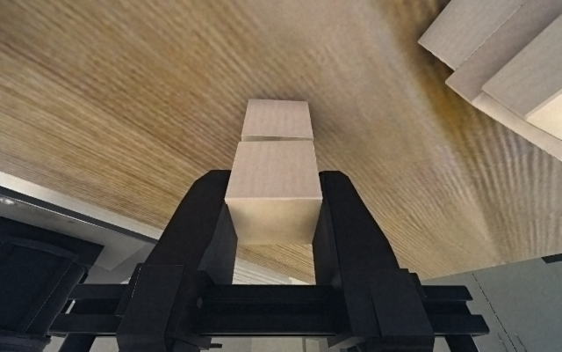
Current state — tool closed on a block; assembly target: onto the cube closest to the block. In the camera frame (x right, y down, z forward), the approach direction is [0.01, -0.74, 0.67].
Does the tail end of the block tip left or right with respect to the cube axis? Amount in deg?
0°
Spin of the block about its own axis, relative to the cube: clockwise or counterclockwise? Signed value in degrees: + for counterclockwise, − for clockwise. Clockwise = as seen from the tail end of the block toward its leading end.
+4
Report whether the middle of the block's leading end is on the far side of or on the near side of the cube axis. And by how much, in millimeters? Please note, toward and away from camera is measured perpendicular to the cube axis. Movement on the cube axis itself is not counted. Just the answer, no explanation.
1.9 mm to the near side
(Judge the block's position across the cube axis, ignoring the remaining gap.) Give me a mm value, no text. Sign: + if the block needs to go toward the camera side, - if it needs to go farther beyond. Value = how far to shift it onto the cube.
-1.9
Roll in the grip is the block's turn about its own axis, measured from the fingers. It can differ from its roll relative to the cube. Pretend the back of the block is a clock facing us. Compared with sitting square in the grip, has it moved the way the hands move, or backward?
It has moved backward, 2°.
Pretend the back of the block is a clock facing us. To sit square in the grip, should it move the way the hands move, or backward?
It should move the way the hands move, 2°.
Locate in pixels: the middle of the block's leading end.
(276, 166)
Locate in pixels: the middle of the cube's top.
(276, 162)
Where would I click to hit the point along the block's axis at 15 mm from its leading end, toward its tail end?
(276, 193)
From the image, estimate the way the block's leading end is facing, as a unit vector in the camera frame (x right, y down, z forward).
[0.00, -0.73, 0.69]
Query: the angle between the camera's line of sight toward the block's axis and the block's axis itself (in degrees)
44
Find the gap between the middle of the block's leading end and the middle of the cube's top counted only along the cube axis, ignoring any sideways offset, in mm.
4.3
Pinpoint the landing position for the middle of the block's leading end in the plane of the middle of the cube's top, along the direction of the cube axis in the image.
(277, 159)
